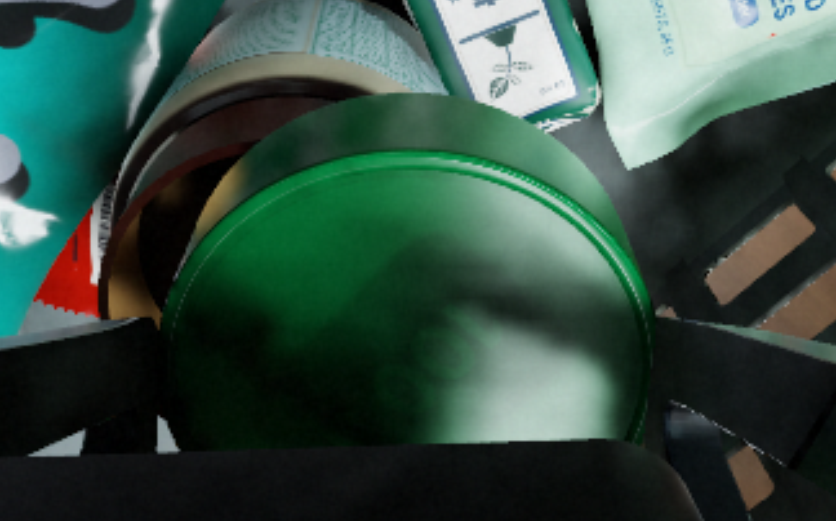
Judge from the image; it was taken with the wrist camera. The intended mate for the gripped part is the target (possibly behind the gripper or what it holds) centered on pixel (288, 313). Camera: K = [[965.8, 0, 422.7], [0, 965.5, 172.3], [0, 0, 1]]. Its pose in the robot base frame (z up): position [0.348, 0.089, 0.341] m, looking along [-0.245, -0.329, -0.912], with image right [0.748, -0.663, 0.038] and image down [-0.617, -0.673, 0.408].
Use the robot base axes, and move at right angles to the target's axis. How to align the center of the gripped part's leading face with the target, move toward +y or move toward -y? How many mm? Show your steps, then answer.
Move to the right ≈ -18.5 mm, along [0.69, -0.72, 0.00]
Move further from the camera ≈ 6.2 mm, along [-0.72, -0.69, 0.00]
y: -18.5 × -0.72 + 6.2 × -0.69 = 9.0 mm
So: +y, 9.0 mm
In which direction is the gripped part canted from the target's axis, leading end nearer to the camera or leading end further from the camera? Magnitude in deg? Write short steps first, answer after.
Leading end at [409, 304]
20 mm back along its center line: [409, 383]
If it were straight, that would be at [413, 385]
The difference has a component of 1.5 px nearer to the camera
At about 6.28 px/mm, that's 1.5 / 6.28 = 0.2 mm
Its rear end leans asin(0.2 / 20) = 1° that way, so its leading end points further from the camera
So: Further, 1 degree
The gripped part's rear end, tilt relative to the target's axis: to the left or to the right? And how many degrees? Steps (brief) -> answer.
Leading end at [409, 304]
20 mm back along its center line: [409, 383]
If it were straight, that would be at [413, 385]
The difference has a component of 4.4 px to the left
At about 7.59 px/mm, that's 4.4 / 7.59 = 0.6 mm
Its rear end leans asin(0.6 / 20) = 2° that way, so its leading end points to the right
So: Left, 2 degrees
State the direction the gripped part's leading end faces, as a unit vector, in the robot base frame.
[0.01, -0.03, -1.00]
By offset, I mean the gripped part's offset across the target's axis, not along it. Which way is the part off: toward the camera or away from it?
Toward the camera, 6.2 mm.
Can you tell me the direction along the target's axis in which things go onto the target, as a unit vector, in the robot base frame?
[0.00, 0.00, -1.00]
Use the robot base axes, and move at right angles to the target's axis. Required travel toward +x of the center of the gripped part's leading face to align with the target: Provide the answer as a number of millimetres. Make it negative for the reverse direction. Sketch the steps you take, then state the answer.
Move to the right ≈ -18.5 mm, along [0.69, -0.72, 0.00]
Move further from the camera ≈ 6.2 mm, along [-0.72, -0.69, 0.00]
x: -18.5 × 0.69 + 6.2 × -0.72 = -17.2 mm
So: -17.2
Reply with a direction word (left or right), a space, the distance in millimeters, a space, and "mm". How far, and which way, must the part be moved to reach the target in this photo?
left 18.5 mm
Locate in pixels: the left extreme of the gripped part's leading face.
[185, 288]
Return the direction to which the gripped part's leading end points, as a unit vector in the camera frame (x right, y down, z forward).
[-0.01, -0.40, 0.92]
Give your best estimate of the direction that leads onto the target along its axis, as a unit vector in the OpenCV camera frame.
[-0.04, -0.41, 0.91]
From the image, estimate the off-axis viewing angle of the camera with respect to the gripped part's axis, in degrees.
31 degrees
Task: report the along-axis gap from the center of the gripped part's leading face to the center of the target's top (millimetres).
5.5 mm
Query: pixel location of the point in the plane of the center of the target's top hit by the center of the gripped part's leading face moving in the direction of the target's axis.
[409, 285]
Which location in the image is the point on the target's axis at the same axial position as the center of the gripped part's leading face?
[285, 332]
